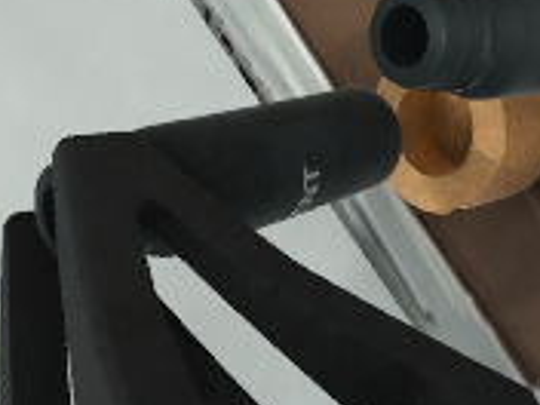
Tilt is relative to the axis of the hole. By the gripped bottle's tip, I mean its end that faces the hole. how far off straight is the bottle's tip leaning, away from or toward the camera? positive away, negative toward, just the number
+7°
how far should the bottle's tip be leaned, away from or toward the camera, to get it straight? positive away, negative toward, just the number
-7°
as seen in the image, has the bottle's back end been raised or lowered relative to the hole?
it's been lowered.
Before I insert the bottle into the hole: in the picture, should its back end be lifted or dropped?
Lifted
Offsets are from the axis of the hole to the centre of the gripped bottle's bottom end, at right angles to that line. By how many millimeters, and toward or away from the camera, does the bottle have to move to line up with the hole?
1.9 mm toward the camera.
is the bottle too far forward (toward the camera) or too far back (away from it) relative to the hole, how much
too far back, 1.9 mm
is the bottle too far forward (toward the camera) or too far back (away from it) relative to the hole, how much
too far back, 1.9 mm
